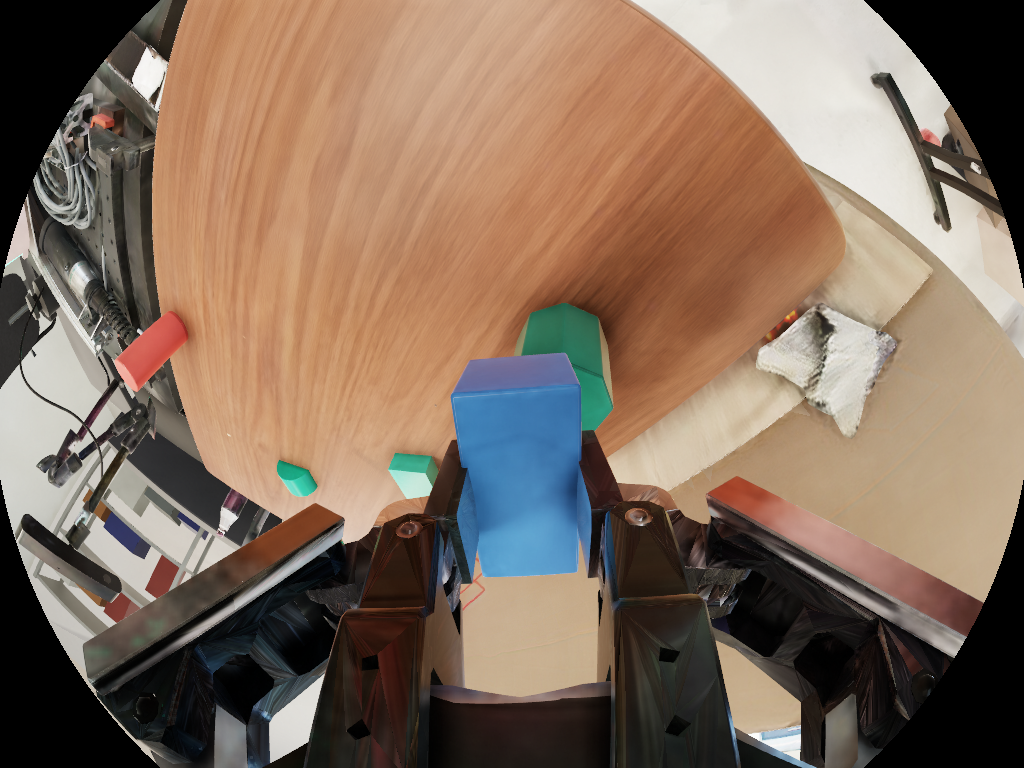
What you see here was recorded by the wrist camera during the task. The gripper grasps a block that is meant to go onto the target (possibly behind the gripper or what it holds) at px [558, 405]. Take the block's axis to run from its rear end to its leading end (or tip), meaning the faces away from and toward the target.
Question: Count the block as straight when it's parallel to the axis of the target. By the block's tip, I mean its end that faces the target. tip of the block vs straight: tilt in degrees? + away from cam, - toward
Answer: +23°
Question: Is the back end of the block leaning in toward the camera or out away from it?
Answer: toward
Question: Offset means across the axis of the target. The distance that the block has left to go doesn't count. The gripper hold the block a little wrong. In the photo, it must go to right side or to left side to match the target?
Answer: Right side
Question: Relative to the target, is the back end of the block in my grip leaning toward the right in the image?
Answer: Yes
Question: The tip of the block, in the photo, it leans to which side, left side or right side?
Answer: left
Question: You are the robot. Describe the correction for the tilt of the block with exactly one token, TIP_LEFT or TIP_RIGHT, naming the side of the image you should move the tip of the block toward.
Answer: TIP_RIGHT
